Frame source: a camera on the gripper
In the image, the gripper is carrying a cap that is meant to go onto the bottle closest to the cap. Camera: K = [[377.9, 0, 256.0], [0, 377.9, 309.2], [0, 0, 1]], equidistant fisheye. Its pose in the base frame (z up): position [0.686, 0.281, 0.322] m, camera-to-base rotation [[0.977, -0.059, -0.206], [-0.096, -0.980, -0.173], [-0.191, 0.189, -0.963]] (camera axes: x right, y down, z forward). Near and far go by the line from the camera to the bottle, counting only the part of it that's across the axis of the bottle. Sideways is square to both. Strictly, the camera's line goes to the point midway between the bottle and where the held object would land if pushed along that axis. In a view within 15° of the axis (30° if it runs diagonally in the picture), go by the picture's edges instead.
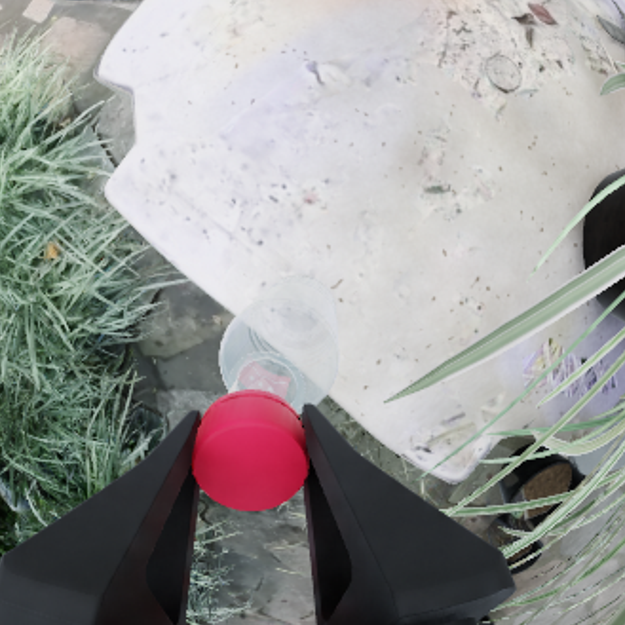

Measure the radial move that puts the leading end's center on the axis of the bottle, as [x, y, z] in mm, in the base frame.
[-4.0, -3.8, 0.0]

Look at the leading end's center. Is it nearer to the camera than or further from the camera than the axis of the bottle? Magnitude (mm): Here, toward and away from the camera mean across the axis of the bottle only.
Nearer, 5.2 mm

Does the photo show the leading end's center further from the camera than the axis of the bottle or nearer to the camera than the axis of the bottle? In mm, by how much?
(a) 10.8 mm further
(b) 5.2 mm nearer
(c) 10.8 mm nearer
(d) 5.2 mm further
b

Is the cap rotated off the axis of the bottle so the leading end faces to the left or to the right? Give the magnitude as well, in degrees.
Left, 10.5 degrees

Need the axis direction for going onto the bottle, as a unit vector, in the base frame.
[0.00, 0.00, -1.00]

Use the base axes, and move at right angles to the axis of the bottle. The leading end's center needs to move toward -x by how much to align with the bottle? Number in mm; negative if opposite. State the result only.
4.0
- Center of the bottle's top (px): (258,405)
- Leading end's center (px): (251,436)
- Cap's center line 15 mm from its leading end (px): (250,465)
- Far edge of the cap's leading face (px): (234,475)
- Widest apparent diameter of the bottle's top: 65 px
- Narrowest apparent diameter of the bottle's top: 57 px
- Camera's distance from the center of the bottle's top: 14.5 cm
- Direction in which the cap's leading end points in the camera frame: [0.00, -0.21, 0.98]
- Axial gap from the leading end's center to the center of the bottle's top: 30.4 mm
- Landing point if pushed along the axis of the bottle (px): (267,396)
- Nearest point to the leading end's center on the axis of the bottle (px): (239,446)
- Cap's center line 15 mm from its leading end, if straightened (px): (239,463)
